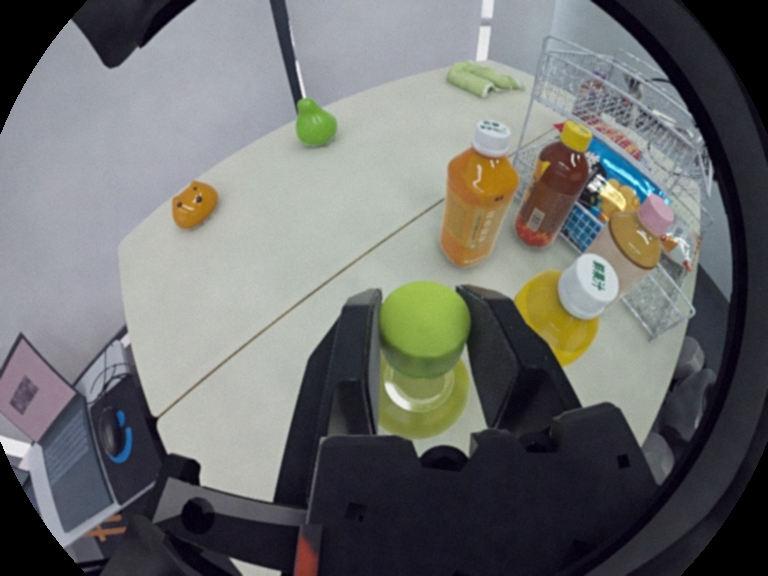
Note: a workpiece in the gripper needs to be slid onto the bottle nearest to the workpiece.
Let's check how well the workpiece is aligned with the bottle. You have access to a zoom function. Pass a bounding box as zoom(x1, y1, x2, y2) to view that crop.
zoom(320, 270, 470, 420)
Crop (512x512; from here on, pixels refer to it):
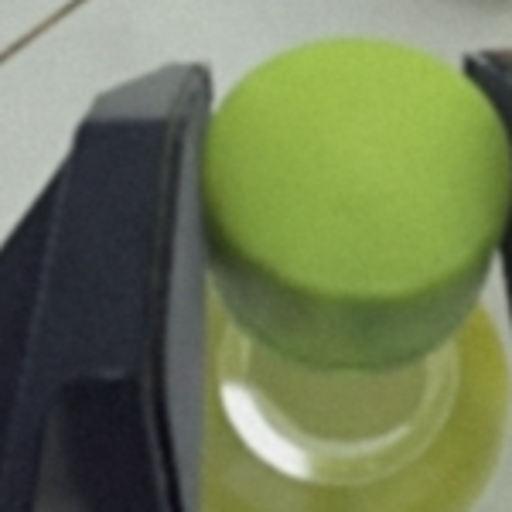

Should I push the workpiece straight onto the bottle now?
No. Tilt the workpiece's top 11° down in the image, pivoting on its leading end. Move the workpiece 6.9 mm down in the image. Then guide it straight on.
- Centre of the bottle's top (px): (347, 339)
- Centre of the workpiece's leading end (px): (348, 249)
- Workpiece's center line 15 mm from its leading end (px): (356, 171)
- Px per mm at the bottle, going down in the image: 8.4
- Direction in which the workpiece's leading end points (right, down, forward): [0.06, 0.63, 0.77]

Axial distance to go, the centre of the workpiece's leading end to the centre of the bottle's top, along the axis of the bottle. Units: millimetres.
Unclear from nearly end-on: roughly 4 to 17 mm. A look from the side would help.
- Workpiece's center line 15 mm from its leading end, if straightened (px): (357, 198)
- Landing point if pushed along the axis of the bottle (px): (341, 282)
